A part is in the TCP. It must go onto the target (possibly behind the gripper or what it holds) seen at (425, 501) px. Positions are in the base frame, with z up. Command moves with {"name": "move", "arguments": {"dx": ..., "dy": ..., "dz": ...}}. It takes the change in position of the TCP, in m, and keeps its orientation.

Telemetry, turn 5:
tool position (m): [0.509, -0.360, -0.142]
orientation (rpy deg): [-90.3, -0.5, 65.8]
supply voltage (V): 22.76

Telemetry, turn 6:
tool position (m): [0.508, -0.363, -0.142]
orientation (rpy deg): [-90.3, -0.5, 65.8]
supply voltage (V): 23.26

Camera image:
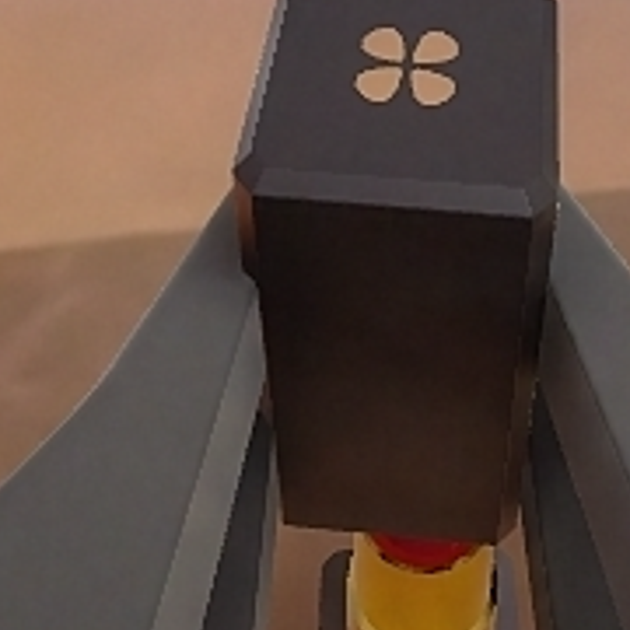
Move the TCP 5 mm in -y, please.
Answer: {"name": "move", "arguments": {"dx": 0.000, "dy": -0.005, "dz": 0.000}}
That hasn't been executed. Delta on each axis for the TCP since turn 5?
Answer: [-0.001, -0.003, 0.000]
